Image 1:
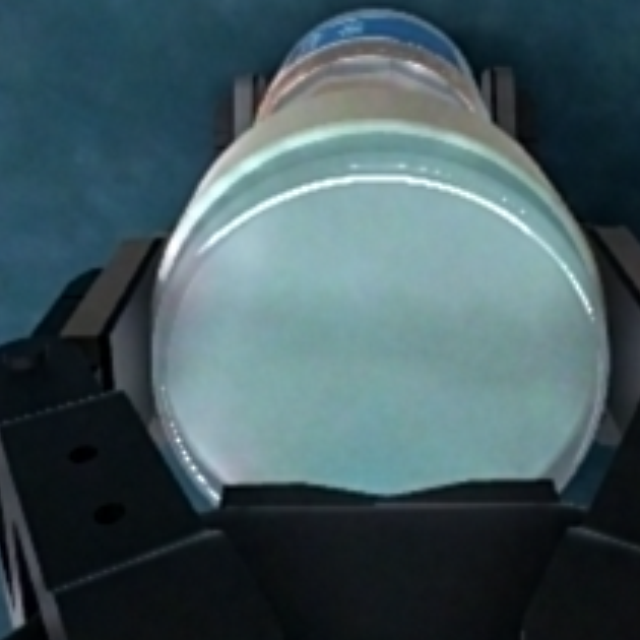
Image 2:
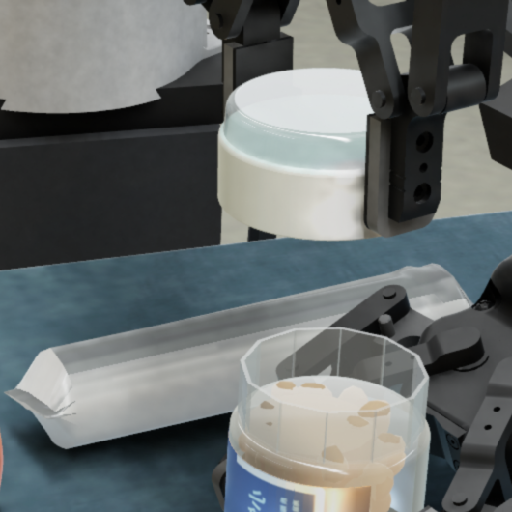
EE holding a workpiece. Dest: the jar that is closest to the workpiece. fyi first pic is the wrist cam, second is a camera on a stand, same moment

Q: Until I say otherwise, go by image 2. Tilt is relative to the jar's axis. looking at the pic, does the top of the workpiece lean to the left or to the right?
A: left
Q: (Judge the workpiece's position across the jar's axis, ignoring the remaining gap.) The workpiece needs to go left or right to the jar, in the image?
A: Right
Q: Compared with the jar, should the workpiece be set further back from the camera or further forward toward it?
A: Further back
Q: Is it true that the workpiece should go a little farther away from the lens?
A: Yes
